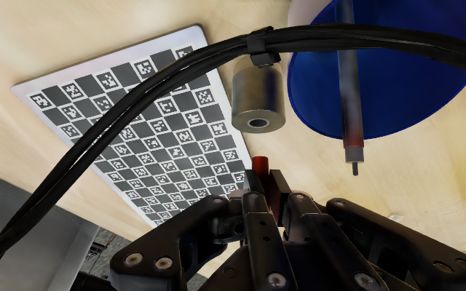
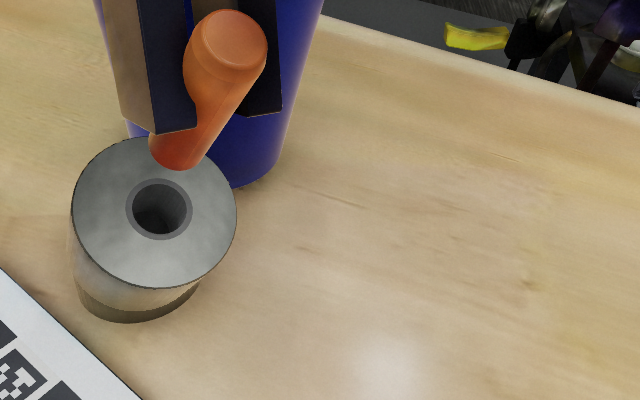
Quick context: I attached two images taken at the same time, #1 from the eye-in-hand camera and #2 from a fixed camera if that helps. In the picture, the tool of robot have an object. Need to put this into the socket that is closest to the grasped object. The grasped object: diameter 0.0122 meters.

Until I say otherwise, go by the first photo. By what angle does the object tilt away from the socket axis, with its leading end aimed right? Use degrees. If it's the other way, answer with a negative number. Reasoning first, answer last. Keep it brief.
Leading end at (259, 158)
10 mm back along its center line: (260, 171)
If it were straight, that would be at (260, 171)
The difference has a component of 0.0 px left
At about 1.41 px/mm, that's 0.0 / 1.41 = 0.0 mm
Its back end leans asin(0.0 / 10) = 0° that way
Answer: 0
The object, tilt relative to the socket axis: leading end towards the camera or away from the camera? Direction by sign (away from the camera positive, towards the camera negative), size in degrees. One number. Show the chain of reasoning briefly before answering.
If it were straight, the object would be seen about 73° from end-on
It's seen about 74° from end-on
Its back end leans 74 - 73 = 1° away from the camera, so its leading end points towards the camera
Answer: -1
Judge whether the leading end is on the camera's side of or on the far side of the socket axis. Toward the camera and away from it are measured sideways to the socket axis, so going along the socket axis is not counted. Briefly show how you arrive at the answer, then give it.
The first photo: leading end at (259, 158), socket at (258, 123)
The second photo: leading end at (176, 146), socket at (159, 208)
Let g be the gap along the axis, d the offset away from the first photo's camera, and s the offset to the right in the first photo
s ≈ 0.5 mm
In the first photo it looks 25.3 mm out along the axis: 0.9 g + 0.43 d = 25.3
In the second photo it looks -3.7 mm across the axis (right is positive): 0.83 d + 0.56 s = -3.7
Solving: g = 30.4 mm, d = -4.8 mm
Answer: Camera's side
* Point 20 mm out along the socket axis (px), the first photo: (258, 147)
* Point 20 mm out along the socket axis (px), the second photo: (175, 182)
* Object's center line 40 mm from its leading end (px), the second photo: (230, 45)
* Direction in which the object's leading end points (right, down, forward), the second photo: [-0.44, 0.31, 0.84]
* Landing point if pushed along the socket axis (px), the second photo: (152, 192)
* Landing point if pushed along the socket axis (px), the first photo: (258, 120)
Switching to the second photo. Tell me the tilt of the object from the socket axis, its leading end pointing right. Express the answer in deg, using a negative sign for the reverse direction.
-1
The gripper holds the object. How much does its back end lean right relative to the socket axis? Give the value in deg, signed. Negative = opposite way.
1
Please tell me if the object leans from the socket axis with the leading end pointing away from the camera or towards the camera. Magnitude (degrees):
Away, 1°
